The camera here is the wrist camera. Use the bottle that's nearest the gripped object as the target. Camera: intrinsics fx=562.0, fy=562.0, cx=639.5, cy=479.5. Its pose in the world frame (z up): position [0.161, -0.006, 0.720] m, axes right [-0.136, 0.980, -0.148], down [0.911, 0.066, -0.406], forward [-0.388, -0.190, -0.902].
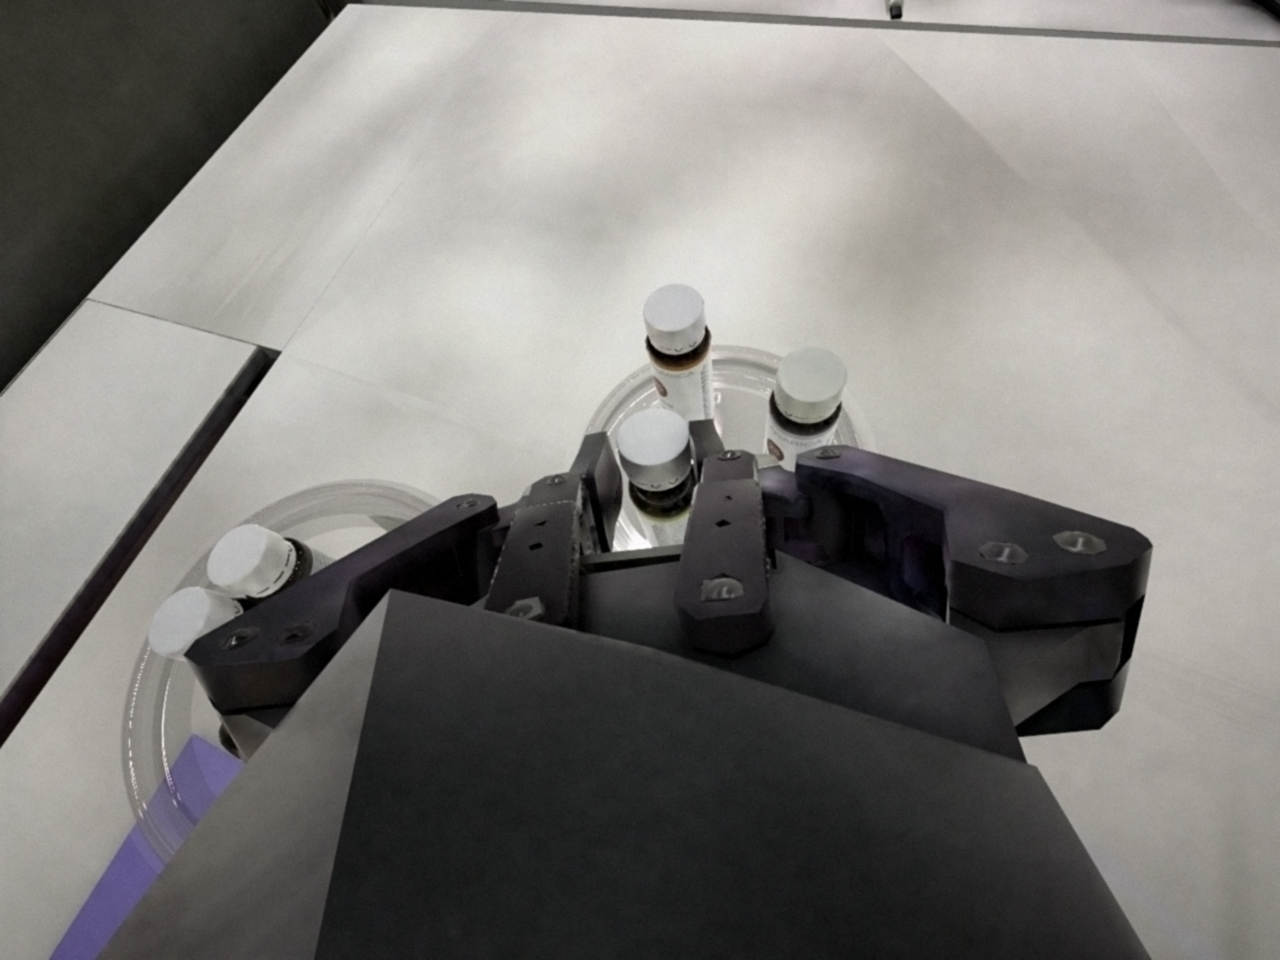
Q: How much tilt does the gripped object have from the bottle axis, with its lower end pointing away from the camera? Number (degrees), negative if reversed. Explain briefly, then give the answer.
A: If it were straight, the gripped object would be seen about 27° from end-on
It's seen about 37° from end-on
Its tail end leans 37 - 27 = 10° farther from the camera, so its lower end points closer to the camera
Answer: -10
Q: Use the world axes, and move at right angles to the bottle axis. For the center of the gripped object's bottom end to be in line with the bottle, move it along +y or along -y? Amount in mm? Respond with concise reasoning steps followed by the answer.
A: Move right ≈ -0.1 mm, along [-0.36, 0.93, 0.00]
Move farther from the camera ≈ 0.2 mm, along [-0.93, -0.36, 0.00]
y: -0.1 × 0.93 + 0.2 × -0.36 = -0.2 mm
Answer: 0.2 mm -y
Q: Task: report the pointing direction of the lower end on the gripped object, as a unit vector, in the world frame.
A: [0.18, 0.02, -0.98]
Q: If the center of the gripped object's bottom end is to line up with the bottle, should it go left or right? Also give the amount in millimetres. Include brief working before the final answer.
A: Lower end at (658, 463), bottle at (660, 471)
Gap along the axis ≈ 6.6 mm
Pushed straight on, it lands at (660, 472)
Its miss has a component of 0.2 px right
Scale that way ≈ 3.16 px/mm
Offset = 0.2 / 3.16 = 0.1 mm
Answer: 0.1 mm left
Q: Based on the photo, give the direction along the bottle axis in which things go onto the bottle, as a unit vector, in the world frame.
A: [0.00, 0.00, -1.00]
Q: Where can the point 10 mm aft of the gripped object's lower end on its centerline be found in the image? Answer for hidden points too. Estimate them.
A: (654, 442)
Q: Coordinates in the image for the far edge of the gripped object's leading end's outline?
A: (650, 438)
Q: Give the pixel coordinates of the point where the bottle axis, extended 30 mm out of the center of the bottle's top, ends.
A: (647, 424)
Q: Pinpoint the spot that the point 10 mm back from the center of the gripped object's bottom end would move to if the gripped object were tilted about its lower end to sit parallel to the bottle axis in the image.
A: (654, 448)
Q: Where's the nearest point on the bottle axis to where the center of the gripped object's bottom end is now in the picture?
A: (657, 462)
